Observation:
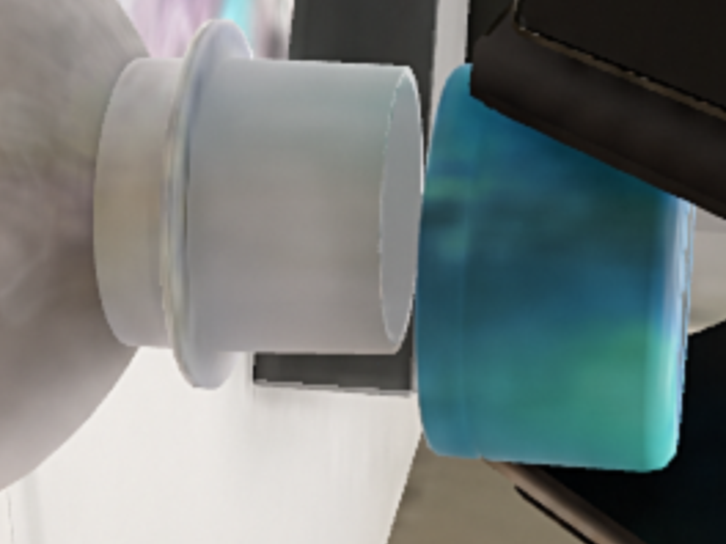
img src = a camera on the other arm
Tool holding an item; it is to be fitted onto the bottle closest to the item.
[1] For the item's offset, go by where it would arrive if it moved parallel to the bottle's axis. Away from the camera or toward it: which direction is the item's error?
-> Toward the camera.

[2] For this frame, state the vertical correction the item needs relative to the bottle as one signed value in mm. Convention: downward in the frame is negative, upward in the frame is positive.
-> +4.0 mm

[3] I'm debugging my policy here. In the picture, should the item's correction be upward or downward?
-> Upward

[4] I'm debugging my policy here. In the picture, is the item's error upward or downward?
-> Downward
